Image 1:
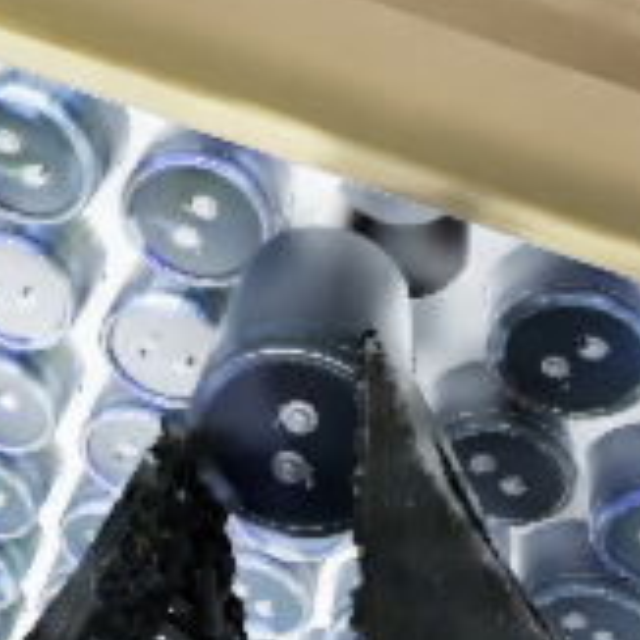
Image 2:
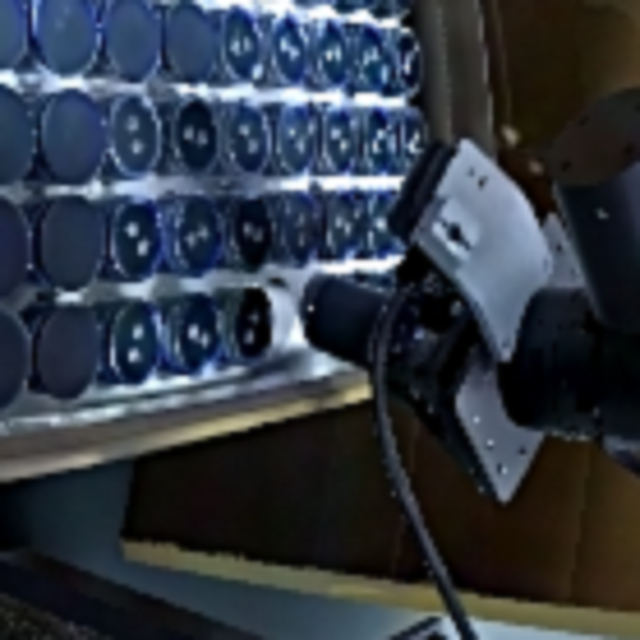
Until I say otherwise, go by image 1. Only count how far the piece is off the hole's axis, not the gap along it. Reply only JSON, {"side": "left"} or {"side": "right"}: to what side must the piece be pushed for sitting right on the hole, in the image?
{"side": "right"}
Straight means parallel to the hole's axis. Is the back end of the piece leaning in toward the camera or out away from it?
toward
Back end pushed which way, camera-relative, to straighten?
Away from the camera.
